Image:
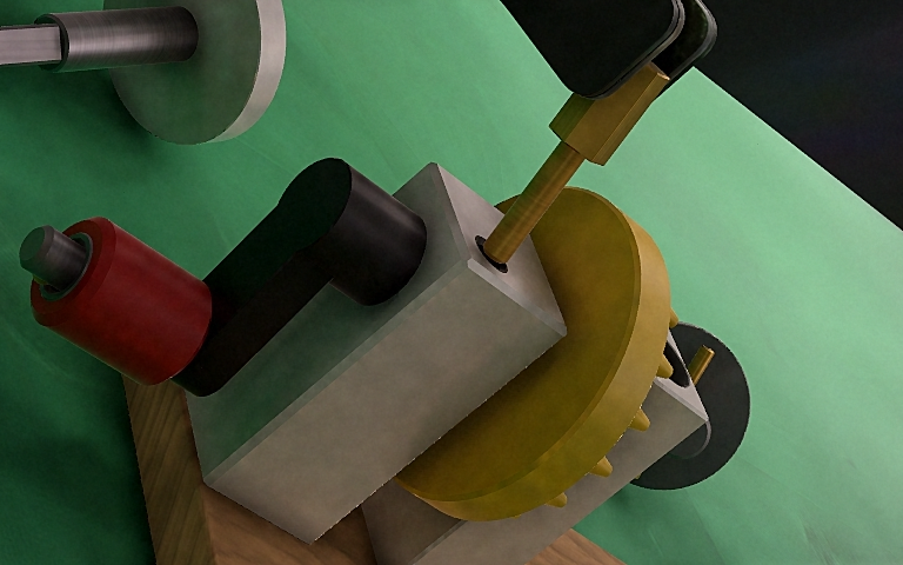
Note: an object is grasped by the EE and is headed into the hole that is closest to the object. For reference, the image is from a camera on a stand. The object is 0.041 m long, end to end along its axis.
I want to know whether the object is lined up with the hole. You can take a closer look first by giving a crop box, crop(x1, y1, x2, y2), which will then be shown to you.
crop(430, 160, 640, 370)
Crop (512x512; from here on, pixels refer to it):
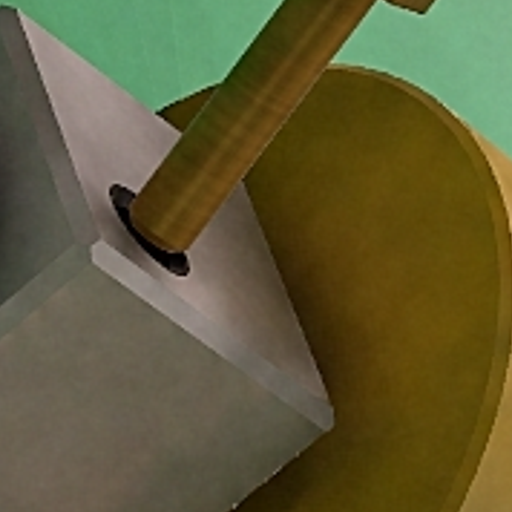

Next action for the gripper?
Swing the object's rear end 13 deg toward the bottom of the picture and 5 deg nearer to the camera, pivoting on its leading end. Move the object 3.6 mm further from the camera. Then slide it straight in.
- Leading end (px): (151, 237)
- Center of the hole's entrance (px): (149, 230)
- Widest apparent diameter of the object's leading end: 74 px
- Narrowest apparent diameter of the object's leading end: 14 px
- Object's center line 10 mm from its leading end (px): (239, 120)
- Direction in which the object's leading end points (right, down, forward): [-0.59, 0.78, 0.21]

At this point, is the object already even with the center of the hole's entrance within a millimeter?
Yes
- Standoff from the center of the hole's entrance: 0.9 mm
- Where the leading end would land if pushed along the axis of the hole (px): (141, 245)
